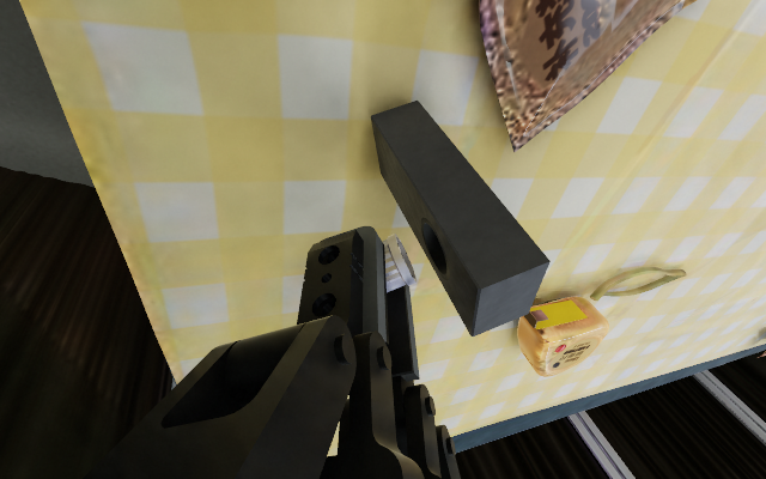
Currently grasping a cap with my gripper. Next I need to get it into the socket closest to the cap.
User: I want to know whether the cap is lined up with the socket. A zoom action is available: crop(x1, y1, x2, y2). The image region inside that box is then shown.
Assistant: crop(360, 180, 480, 300)
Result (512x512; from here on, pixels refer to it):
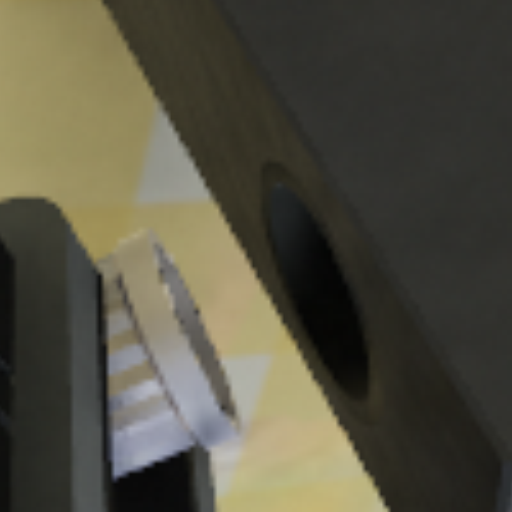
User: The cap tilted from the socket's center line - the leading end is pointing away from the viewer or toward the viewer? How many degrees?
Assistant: 15° toward
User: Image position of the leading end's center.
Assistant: (195,331)
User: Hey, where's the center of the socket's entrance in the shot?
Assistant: (317,293)
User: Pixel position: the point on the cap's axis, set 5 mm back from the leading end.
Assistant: (135,357)
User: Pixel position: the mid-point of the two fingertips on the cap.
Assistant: (12,417)
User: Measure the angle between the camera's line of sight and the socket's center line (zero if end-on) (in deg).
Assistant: 76
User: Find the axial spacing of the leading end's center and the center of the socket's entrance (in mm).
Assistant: 10.1
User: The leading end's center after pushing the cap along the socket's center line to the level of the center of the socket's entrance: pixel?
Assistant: (320,284)
